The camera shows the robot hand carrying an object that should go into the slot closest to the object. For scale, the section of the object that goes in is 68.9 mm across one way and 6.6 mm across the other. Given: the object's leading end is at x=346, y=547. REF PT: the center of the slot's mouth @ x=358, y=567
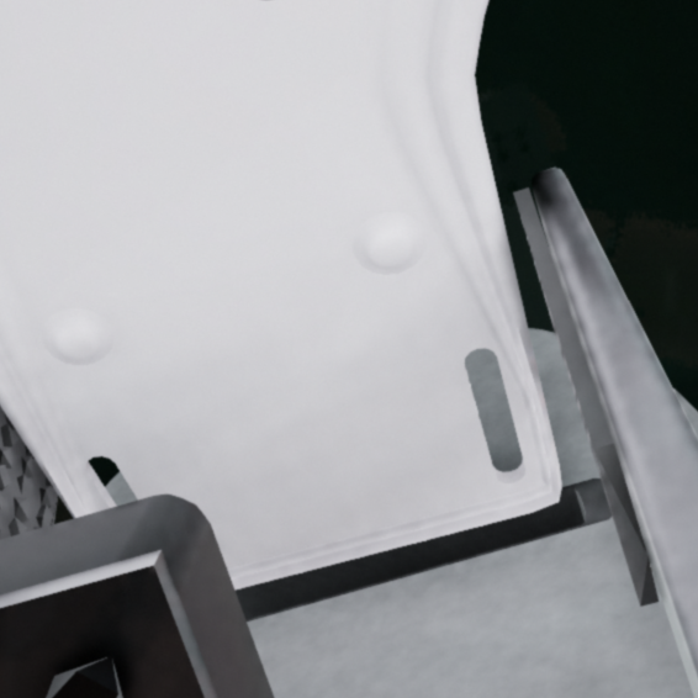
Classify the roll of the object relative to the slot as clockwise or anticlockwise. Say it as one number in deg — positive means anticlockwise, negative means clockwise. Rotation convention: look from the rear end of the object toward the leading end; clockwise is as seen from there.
-1
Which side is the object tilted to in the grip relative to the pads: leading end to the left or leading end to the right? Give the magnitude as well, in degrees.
left, 1 degree
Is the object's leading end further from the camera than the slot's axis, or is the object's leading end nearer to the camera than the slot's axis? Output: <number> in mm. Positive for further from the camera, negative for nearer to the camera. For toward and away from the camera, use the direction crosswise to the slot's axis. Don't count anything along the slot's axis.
-2.3
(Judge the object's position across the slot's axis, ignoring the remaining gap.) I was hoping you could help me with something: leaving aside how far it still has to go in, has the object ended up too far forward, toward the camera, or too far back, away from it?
forward
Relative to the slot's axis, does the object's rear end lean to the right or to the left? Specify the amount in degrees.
0 degrees
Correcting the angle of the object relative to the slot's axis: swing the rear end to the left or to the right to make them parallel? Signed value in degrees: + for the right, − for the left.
0
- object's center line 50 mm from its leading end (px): x=230, y=288
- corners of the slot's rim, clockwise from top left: x=146, y=609, x=576, y=485, x=589, y=522, x=145, y=648
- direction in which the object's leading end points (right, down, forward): [0.32, 0.74, 0.59]
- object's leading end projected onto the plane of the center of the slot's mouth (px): x=360, y=579
